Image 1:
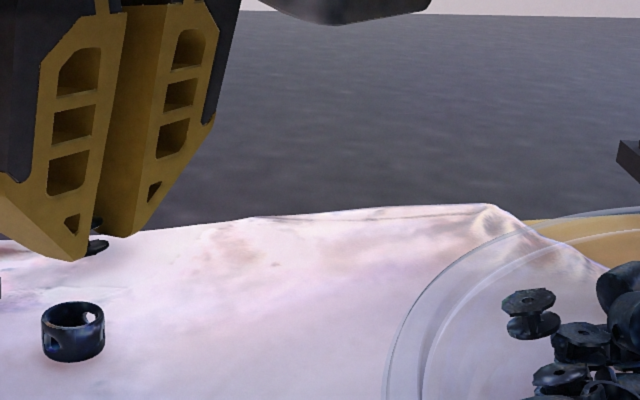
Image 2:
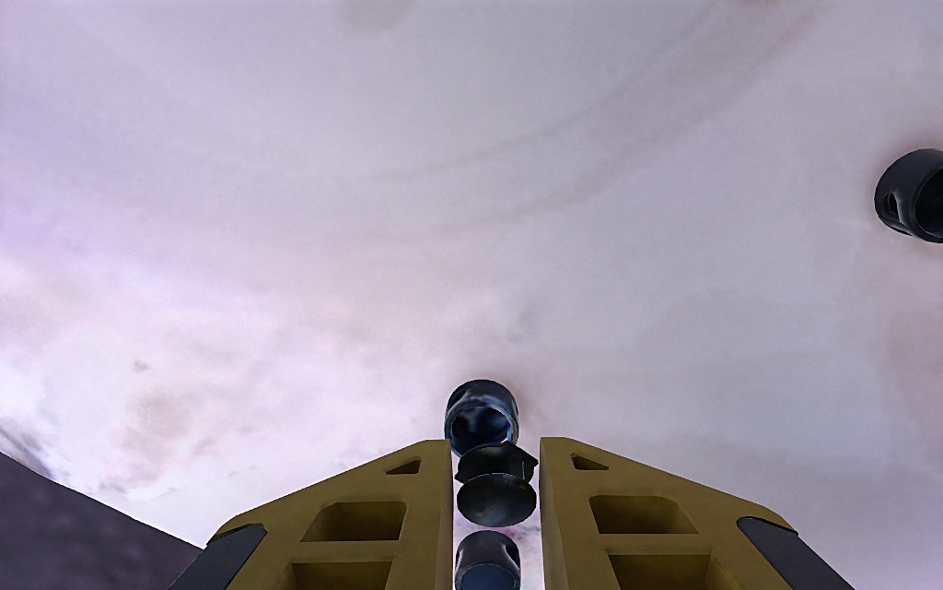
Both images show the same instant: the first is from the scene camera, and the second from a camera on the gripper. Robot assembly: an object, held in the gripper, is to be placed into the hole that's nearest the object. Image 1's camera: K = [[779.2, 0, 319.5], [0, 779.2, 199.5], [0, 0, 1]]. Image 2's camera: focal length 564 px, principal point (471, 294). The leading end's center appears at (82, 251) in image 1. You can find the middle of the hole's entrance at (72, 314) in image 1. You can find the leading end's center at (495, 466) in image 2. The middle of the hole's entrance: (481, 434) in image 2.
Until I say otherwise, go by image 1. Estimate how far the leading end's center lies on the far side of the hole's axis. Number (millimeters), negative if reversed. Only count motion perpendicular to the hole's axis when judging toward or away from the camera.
-8.3
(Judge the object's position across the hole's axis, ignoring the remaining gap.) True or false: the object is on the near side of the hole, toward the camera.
True
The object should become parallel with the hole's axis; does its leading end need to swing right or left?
left
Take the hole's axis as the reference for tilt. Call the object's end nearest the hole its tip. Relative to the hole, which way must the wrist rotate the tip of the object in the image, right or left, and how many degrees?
Left, 10 degrees
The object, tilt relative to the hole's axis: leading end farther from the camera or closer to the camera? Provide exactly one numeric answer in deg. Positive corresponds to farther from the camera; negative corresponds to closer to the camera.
-11
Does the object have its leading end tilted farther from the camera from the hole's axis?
no
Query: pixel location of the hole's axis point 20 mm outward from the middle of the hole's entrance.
(69, 246)
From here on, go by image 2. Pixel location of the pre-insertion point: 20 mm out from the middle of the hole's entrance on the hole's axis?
(479, 498)
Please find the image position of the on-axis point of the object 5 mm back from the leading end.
(496, 491)
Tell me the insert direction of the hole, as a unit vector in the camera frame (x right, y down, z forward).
[0.03, -0.35, 0.94]
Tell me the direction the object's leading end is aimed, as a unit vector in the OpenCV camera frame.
[0.01, -0.59, 0.81]
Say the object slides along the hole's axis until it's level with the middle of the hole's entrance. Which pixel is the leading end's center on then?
(494, 400)
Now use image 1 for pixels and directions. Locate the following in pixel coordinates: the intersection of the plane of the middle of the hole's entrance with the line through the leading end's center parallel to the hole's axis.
(86, 328)
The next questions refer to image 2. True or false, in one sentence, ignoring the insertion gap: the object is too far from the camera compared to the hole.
False, it is not too far from the camera.
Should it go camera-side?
No.
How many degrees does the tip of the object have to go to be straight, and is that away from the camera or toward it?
15°, away from the camera
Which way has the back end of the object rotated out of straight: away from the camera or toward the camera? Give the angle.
Away from the camera, 15°
